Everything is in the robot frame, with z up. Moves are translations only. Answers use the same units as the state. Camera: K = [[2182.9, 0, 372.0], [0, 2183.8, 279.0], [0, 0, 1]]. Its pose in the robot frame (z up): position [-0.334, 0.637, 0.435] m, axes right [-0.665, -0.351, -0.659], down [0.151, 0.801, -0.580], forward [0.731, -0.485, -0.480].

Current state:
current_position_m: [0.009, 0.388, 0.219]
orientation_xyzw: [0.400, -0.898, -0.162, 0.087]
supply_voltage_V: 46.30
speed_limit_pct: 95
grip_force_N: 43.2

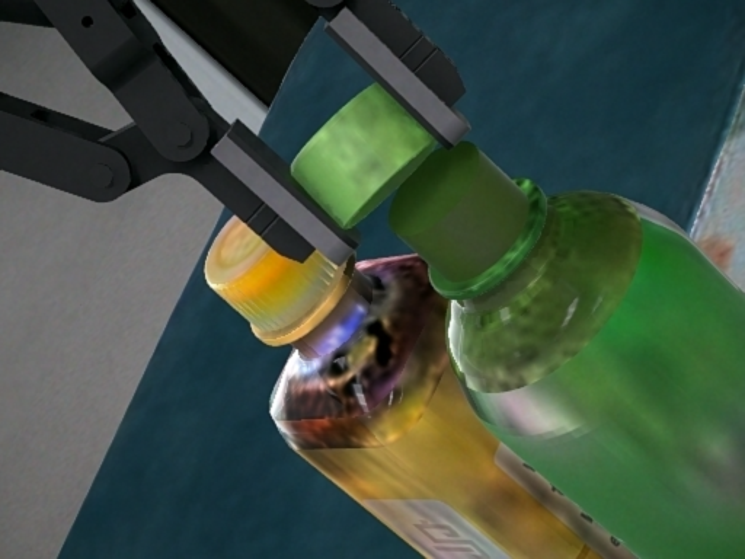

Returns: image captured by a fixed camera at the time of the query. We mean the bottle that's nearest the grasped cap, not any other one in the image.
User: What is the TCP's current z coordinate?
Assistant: 0.219

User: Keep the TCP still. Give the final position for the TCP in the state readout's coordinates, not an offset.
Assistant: [0.009, 0.388, 0.219]

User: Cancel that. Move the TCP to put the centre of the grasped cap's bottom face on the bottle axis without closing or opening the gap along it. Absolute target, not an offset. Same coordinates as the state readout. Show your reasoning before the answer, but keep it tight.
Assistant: Now at [0.009, 0.388, 0.219]
Move by [-0.003, -0.005, 0.000]
x: 0.009 - 0.003 = 0.006
y: 0.388 - 0.005 = 0.383
z: 0.219 + 0.000 = 0.219
Answer: [0.006, 0.383, 0.219]
